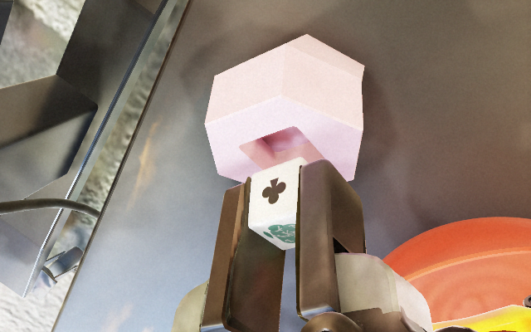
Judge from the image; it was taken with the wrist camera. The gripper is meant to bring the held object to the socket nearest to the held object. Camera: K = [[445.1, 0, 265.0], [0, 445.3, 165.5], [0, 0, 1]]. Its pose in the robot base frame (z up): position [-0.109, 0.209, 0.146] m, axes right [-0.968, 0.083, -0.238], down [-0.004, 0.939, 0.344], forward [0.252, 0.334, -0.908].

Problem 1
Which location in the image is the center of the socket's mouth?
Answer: (283, 154)
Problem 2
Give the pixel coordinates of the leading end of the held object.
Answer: (292, 178)
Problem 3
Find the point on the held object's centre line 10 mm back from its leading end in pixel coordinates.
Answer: (291, 212)
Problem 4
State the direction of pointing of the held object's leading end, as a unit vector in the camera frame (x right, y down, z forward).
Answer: [0.06, -0.82, 0.56]
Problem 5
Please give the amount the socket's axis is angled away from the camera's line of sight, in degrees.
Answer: 54.7
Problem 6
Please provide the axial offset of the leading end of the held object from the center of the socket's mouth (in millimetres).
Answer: 6.2
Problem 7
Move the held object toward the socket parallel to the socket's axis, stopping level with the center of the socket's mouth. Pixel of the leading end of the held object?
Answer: (293, 159)
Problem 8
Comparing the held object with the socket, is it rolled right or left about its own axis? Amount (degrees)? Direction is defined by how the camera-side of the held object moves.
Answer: 1.6° left
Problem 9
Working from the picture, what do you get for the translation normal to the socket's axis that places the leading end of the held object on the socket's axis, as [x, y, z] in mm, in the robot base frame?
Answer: [2.3, -1.8, 1.5]
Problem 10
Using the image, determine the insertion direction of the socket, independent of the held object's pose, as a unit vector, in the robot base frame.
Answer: [0.06, -0.58, -0.81]
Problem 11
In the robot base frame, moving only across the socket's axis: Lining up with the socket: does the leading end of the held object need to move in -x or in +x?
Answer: +x
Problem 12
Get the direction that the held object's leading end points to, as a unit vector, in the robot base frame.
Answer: [0.09, -0.58, -0.81]
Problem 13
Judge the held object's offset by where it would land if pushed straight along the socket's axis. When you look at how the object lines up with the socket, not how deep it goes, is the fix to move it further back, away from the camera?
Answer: No
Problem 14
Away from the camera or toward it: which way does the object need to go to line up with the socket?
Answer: toward
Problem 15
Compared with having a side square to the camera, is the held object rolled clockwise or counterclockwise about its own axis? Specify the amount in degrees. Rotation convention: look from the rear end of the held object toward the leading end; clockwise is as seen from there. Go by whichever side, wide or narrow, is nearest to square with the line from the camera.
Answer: 33.0° counterclockwise
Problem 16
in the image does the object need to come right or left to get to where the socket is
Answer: left
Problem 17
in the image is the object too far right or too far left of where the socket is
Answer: too far right
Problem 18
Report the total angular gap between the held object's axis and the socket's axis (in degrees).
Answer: 1.9
